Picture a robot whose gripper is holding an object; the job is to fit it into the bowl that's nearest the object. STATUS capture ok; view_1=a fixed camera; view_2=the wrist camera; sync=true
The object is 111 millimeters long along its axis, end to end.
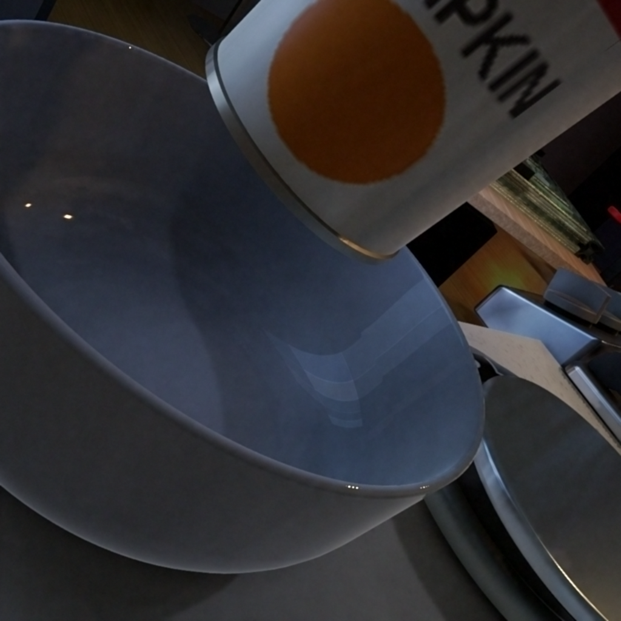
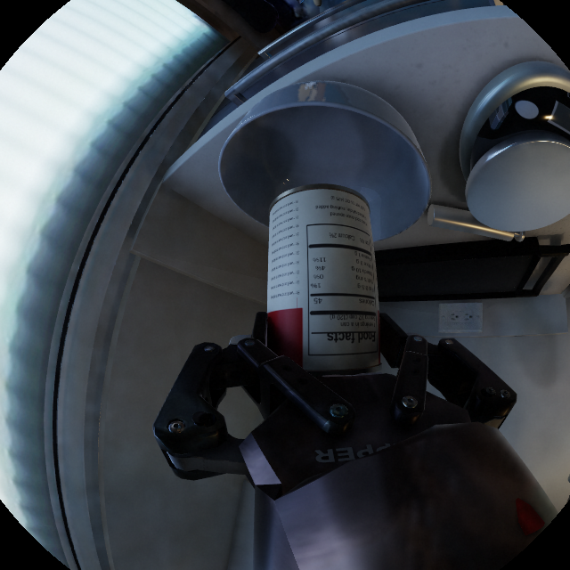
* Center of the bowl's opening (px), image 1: [256, 226]
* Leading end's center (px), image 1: [308, 152]
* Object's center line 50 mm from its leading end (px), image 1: [454, 27]
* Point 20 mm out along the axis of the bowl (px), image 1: [297, 174]
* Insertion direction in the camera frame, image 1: [-0.60, 0.66, 0.45]
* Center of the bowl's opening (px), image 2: [322, 194]
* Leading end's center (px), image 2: [319, 213]
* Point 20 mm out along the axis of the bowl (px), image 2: [319, 214]
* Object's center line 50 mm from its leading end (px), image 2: [322, 277]
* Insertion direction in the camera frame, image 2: [0.18, -0.94, 0.28]
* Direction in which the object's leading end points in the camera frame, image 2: [0.01, -0.97, 0.23]
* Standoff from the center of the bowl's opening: 24.6 mm
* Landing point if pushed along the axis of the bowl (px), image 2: [322, 189]
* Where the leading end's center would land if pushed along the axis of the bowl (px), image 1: [259, 215]

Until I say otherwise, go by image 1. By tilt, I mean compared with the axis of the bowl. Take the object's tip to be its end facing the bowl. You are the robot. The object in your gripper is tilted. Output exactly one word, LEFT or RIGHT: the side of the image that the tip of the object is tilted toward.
LEFT

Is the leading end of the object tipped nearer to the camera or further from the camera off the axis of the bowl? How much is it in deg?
Further, 3°

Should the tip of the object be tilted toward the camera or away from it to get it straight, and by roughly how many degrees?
Toward the camera, 3°

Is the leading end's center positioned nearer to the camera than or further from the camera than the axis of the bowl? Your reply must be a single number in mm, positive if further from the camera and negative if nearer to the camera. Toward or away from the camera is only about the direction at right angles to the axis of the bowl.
7.3

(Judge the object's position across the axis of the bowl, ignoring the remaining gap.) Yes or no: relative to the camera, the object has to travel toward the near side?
Yes

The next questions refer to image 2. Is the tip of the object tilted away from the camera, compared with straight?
No
